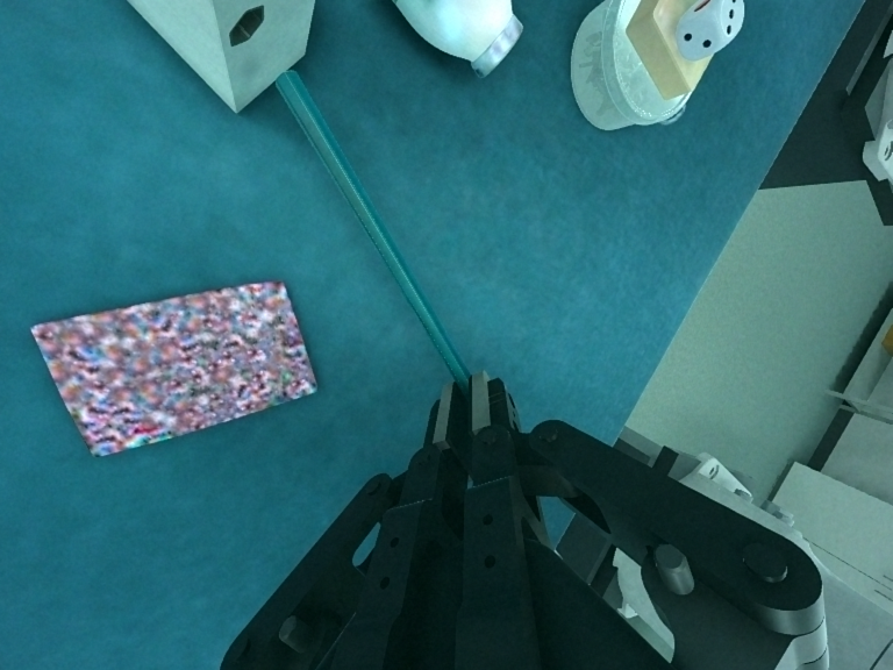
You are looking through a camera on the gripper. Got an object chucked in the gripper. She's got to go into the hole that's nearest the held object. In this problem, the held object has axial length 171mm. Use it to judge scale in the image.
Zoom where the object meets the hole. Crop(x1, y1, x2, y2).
crop(220, 0, 420, 200)
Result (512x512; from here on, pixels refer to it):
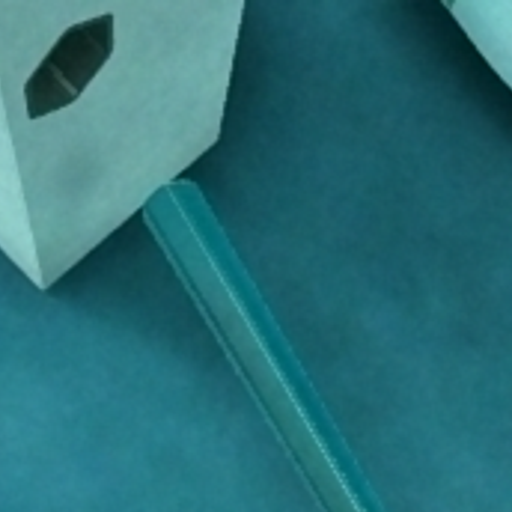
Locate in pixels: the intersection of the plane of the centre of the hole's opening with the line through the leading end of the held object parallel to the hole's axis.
[89, 105]
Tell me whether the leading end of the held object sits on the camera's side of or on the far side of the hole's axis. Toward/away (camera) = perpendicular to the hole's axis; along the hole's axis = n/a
far side
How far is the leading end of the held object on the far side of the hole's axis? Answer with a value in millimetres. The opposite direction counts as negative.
9.7
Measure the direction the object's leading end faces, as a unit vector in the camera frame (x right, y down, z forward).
[-0.46, -0.80, -0.38]
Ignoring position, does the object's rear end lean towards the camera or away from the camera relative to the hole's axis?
towards
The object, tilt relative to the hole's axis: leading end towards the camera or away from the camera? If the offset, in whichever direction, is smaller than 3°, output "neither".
away
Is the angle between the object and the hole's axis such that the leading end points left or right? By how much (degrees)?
right, 12°
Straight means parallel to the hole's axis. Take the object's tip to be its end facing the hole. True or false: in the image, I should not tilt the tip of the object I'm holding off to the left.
False
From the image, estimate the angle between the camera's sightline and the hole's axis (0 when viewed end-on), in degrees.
72°
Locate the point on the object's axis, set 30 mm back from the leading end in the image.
[318, 452]
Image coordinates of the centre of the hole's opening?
[70, 67]
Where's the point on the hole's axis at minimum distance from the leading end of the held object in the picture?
[155, 168]
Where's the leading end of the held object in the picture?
[166, 196]
